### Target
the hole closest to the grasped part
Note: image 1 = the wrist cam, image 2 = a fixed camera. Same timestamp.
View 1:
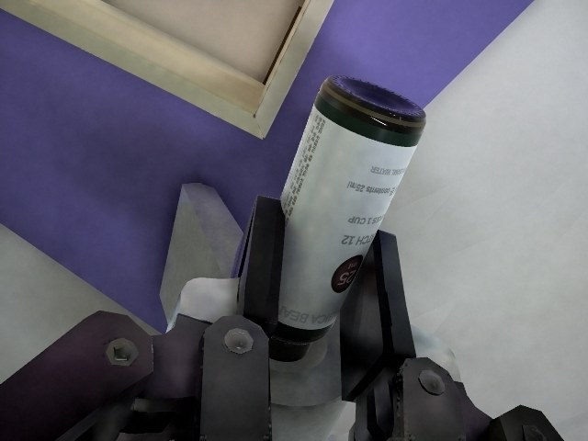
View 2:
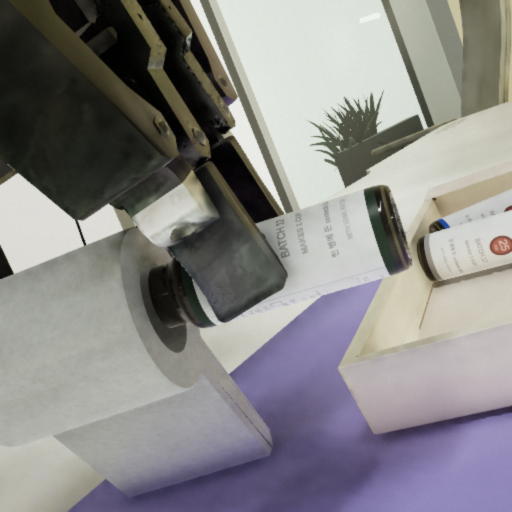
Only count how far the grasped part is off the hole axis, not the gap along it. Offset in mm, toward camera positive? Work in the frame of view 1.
3 mm

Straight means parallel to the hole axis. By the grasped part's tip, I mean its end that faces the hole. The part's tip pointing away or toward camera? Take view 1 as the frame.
toward
